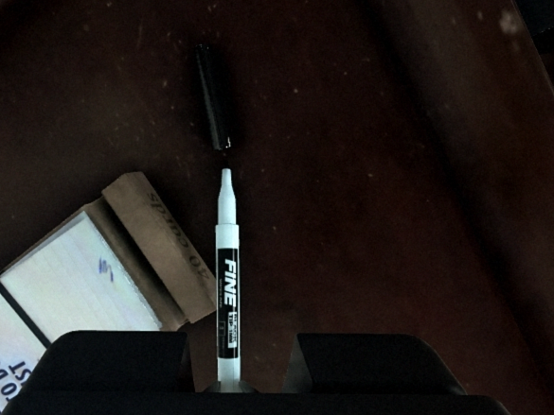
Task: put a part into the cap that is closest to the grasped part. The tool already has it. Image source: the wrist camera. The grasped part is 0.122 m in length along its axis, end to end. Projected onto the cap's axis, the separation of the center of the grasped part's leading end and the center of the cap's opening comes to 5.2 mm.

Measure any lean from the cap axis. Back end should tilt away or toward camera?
away

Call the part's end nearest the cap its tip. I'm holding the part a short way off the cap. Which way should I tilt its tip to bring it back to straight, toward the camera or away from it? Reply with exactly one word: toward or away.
toward

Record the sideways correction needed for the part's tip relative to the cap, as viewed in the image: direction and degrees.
Left, 10°

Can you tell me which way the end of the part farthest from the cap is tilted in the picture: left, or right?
Left
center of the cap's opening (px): [223, 148]
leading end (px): [226, 159]
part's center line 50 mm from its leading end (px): [227, 260]
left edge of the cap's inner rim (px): [214, 150]
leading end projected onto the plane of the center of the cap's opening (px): [224, 149]
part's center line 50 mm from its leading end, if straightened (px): [245, 254]
